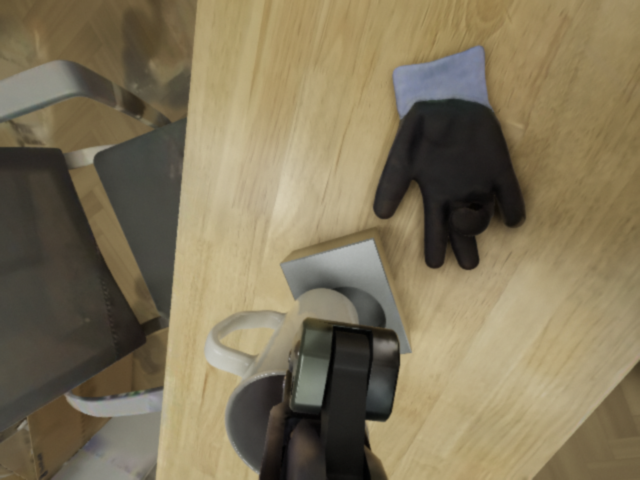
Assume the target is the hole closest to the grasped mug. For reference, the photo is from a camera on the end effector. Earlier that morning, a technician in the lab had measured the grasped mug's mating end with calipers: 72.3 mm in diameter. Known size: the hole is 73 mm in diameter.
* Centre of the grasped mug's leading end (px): (324, 319)
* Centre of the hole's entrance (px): (349, 318)
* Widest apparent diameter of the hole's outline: 72 px
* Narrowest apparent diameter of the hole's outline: 60 px
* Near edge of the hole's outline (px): (360, 289)
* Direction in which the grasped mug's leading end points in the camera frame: [0.15, -0.24, 0.96]
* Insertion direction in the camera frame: [0.25, -0.29, 0.92]
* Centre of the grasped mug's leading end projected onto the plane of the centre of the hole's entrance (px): (326, 313)

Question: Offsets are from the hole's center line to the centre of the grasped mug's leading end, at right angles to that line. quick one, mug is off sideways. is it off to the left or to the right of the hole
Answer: to the left

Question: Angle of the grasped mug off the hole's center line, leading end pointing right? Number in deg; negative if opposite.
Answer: -5

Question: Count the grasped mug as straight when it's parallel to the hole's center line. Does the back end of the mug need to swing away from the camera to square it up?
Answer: Yes

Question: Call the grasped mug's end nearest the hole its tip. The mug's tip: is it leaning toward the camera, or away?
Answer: away
